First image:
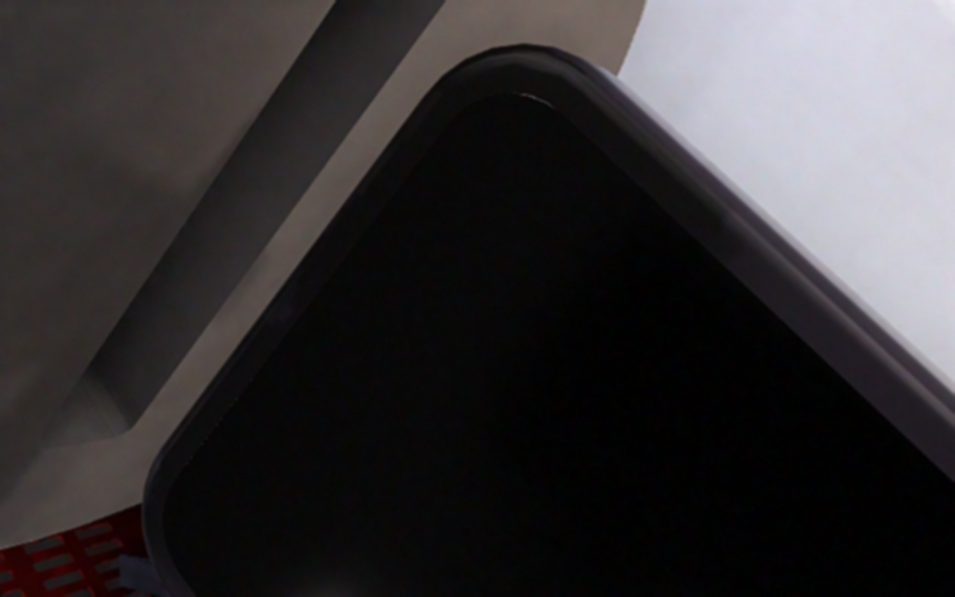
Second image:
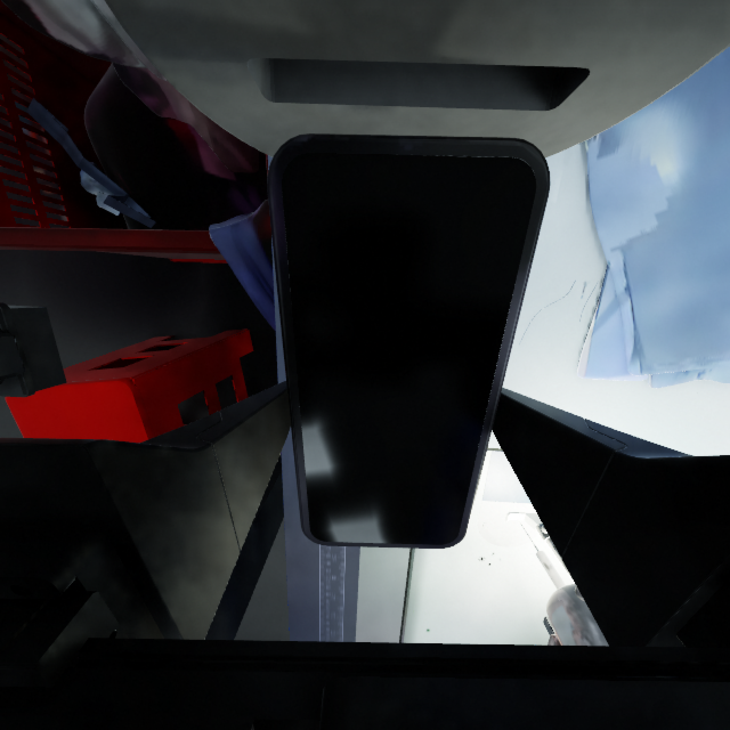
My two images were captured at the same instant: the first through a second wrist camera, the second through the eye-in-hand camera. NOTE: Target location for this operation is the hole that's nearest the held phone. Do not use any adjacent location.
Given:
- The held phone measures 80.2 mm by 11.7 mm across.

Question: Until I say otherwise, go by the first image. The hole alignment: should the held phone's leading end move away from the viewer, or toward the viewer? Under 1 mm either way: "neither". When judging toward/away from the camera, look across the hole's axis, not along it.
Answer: Toward

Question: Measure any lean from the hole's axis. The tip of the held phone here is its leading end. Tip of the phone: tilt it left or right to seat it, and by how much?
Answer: Right by 4°

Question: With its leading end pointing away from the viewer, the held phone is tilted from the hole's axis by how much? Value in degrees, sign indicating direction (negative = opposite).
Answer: -5

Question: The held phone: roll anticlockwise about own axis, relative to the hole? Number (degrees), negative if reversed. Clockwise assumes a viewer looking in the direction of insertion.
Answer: -1

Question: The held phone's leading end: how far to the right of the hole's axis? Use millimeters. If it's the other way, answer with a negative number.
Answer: 1.0

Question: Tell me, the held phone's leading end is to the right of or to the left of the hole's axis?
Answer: Right
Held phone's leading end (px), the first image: [303, 283]
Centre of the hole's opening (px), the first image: [241, 216]
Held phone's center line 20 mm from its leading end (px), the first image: [416, 411]
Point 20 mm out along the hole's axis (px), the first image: [334, 341]
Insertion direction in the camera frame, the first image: [-0.60, -0.72, 0.35]
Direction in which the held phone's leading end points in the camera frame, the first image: [-0.67, -0.70, 0.26]
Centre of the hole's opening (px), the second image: [413, 87]
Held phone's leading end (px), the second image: [409, 141]
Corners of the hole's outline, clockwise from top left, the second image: [242, 57], [597, 67], [553, 111], [266, 102]
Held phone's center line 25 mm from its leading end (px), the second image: [402, 240]
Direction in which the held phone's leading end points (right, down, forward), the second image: [0.02, -0.93, -0.37]
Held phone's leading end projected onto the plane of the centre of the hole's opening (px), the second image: [412, 92]
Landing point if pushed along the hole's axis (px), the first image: [252, 216]
